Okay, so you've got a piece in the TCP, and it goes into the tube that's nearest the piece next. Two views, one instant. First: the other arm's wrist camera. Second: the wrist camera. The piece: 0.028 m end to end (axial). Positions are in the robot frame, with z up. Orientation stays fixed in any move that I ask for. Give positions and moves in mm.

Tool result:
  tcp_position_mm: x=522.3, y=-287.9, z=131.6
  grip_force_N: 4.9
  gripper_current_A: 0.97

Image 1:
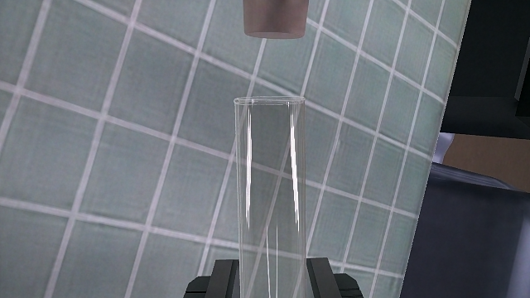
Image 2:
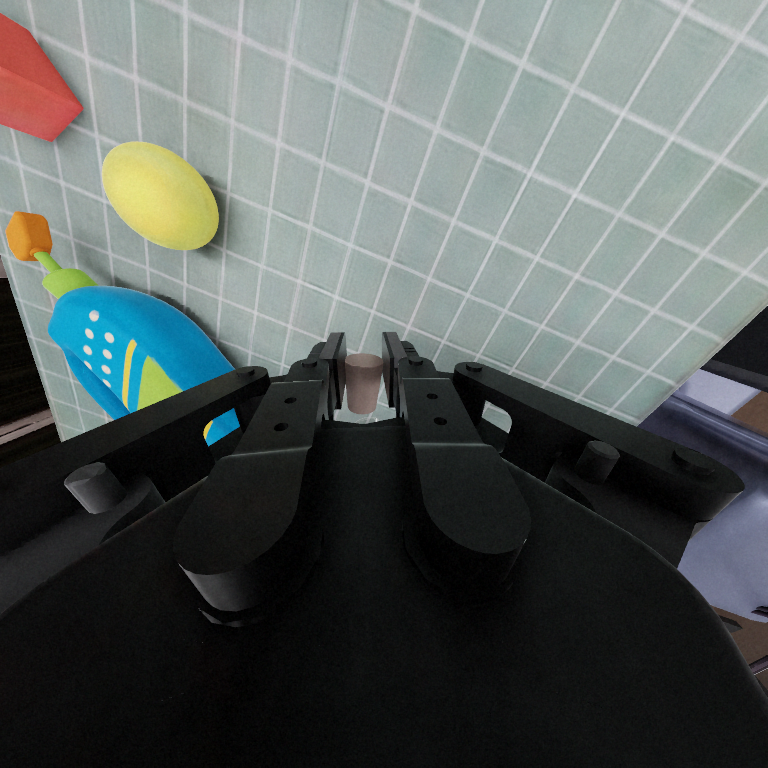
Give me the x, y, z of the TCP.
x=522.3, y=-287.9, z=131.6
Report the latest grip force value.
4.9 N
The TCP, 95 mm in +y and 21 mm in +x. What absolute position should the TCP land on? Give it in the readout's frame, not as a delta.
x=543.3, y=-192.9, z=131.6
